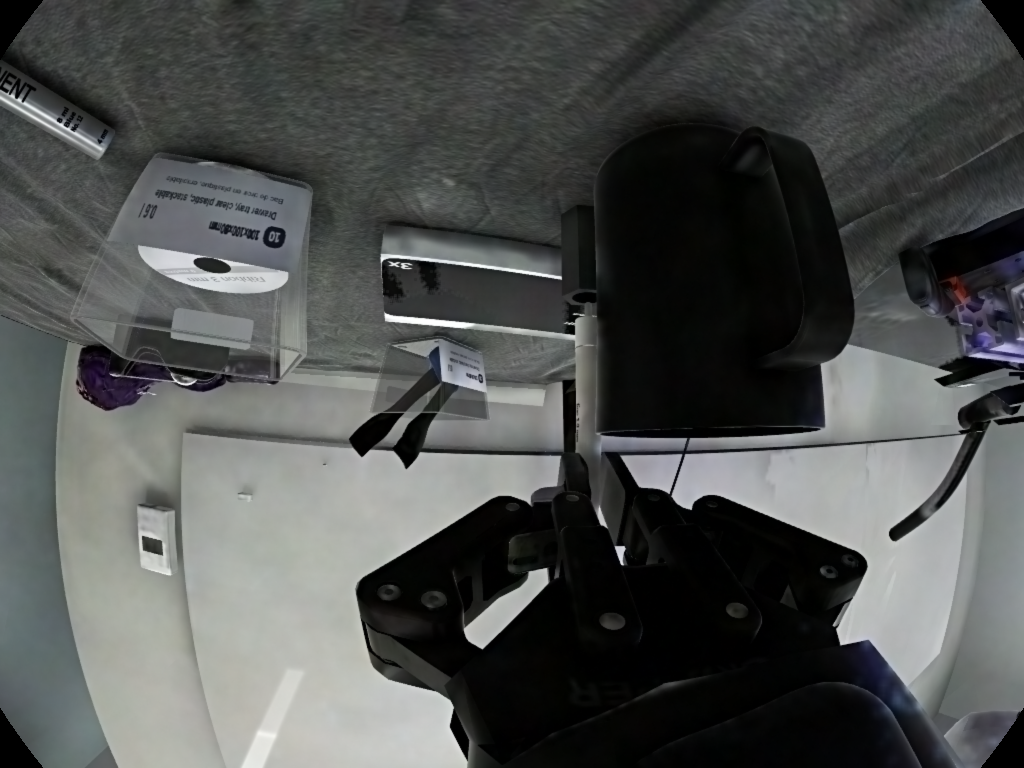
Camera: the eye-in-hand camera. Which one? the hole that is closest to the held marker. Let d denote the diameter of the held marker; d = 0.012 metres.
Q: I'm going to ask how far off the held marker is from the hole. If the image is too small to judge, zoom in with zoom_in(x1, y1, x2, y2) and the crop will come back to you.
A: zoom_in(510, 290, 650, 430)
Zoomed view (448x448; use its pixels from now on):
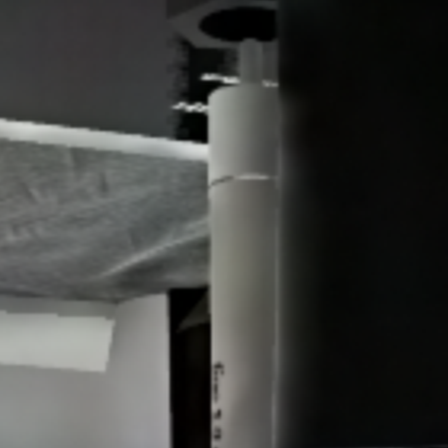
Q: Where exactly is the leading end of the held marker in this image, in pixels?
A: (250, 38)
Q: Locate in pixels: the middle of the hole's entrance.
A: (248, 25)
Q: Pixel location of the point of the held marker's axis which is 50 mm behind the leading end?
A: (252, 396)
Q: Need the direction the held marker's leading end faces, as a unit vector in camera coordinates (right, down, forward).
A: [0.03, -0.99, 0.17]
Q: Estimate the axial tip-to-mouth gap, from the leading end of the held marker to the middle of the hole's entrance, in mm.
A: 3.0 mm
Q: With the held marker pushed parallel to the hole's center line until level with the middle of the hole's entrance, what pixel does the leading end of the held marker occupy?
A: (249, 18)
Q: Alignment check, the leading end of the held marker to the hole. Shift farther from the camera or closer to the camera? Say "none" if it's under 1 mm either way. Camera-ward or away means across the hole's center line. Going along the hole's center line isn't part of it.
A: Farther
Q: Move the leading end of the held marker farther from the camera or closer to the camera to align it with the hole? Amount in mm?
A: Farther, 2.8 mm
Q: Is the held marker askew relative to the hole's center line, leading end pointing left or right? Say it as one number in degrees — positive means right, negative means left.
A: 0
